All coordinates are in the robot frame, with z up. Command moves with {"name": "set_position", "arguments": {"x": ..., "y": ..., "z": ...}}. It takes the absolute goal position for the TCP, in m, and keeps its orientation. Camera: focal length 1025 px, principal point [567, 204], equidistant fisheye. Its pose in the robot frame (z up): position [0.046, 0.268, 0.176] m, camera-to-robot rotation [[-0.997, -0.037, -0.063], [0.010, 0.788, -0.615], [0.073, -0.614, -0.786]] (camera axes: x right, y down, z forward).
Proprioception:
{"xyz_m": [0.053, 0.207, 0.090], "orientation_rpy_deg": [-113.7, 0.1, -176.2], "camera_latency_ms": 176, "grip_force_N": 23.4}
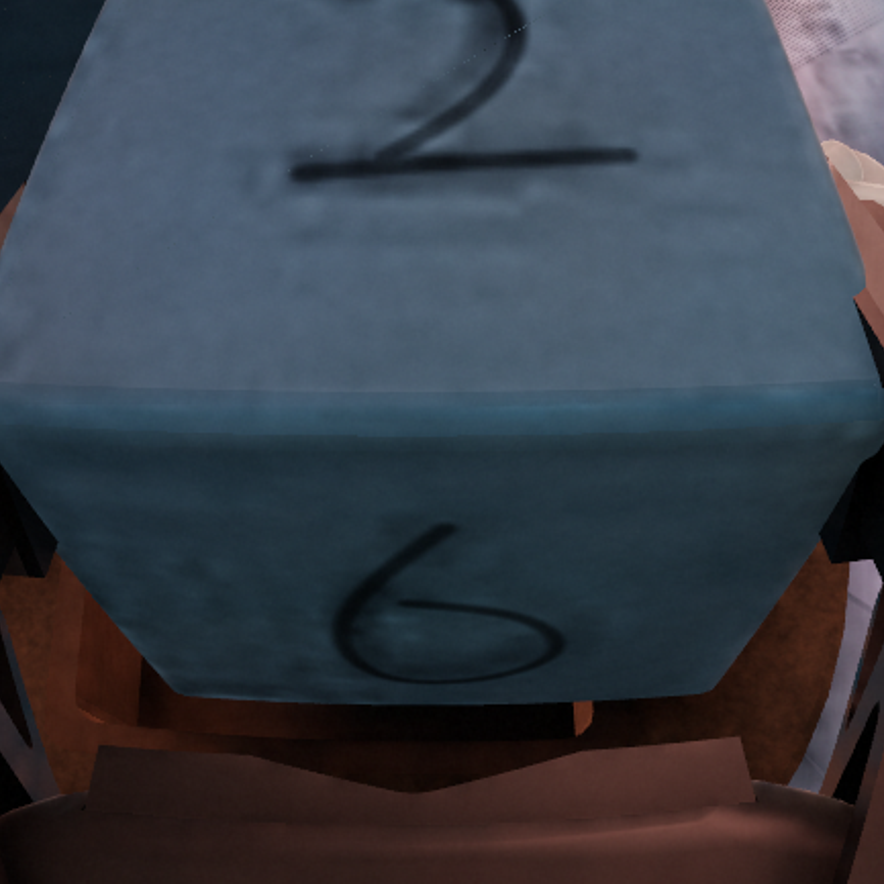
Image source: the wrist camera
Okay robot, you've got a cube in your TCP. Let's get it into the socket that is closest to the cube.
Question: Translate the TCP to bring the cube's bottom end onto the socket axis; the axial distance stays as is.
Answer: {"name": "set_position", "arguments": {"x": 0.069, "y": 0.209, "z": 0.090}}
